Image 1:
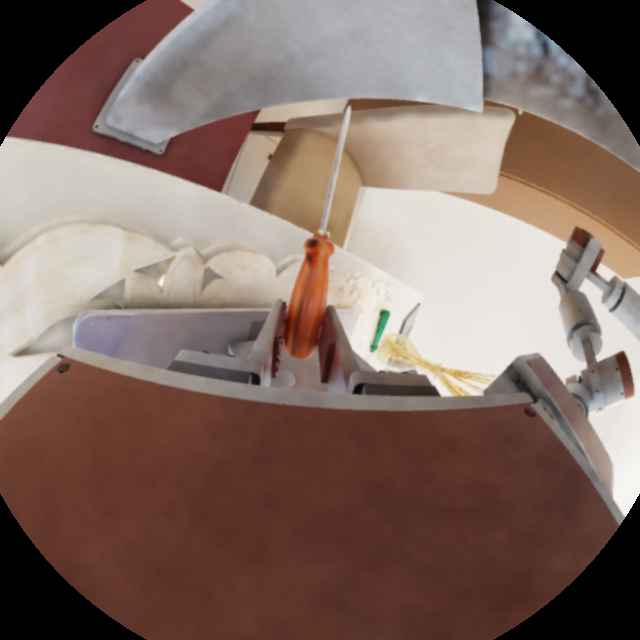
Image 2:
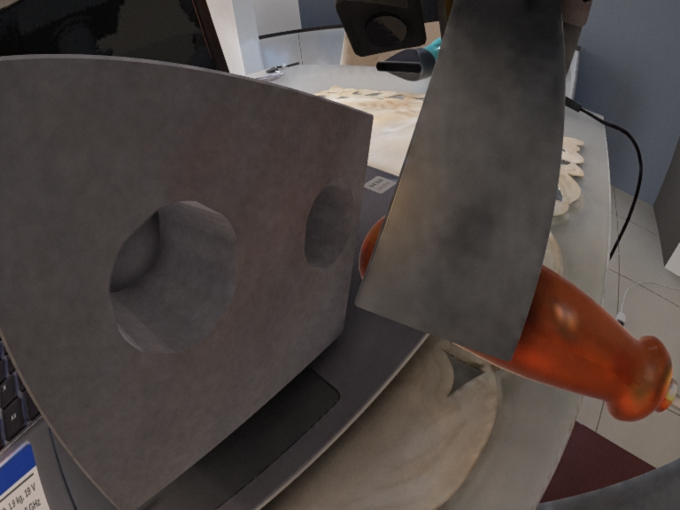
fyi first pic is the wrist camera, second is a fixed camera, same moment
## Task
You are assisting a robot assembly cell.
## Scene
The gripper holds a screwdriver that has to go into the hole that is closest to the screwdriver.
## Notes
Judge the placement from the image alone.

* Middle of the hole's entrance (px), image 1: [274, 378]
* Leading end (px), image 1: [297, 356]
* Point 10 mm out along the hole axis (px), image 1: [276, 364]
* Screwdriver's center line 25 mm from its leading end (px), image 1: [305, 314]
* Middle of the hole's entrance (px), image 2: [331, 226]
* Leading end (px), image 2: [370, 242]
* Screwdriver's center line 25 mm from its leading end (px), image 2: [487, 299]
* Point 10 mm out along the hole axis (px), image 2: [367, 235]
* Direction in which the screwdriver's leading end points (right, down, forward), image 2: [-0.80, -0.42, 0.43]
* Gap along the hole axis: 15.3 mm
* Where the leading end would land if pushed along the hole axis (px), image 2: [306, 224]
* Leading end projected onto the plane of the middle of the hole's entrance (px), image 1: [293, 377]

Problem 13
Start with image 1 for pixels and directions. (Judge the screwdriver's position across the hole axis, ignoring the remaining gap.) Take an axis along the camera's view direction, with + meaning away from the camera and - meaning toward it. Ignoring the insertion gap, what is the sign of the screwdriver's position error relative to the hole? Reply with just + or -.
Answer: +

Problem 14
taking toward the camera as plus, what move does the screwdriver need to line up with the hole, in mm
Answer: +3.7 mm

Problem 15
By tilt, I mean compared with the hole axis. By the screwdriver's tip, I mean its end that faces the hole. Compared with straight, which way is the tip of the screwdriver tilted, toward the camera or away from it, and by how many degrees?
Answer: Toward the camera, 9.5°

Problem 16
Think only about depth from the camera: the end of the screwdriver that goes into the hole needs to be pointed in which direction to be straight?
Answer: Away from the camera
